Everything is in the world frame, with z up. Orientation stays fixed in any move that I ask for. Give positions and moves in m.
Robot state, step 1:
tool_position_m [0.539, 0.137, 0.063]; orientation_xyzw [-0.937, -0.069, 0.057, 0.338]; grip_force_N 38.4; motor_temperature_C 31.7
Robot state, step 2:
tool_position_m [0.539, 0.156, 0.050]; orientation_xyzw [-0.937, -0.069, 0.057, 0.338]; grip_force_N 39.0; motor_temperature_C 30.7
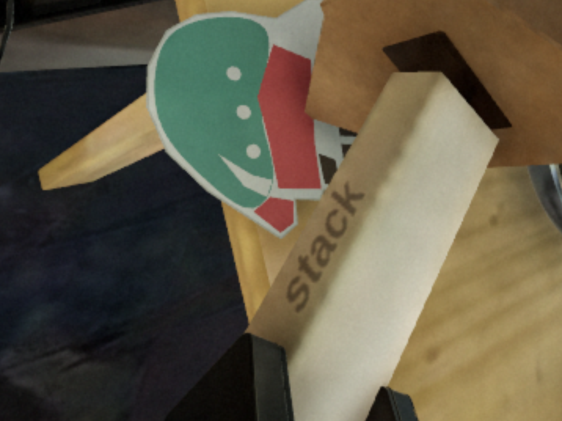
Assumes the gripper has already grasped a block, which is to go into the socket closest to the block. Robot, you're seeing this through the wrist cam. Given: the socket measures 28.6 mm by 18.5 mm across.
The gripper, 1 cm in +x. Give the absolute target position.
[0.549, 0.156, 0.050]
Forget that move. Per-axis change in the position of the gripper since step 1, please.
[0.000, 0.019, -0.013]
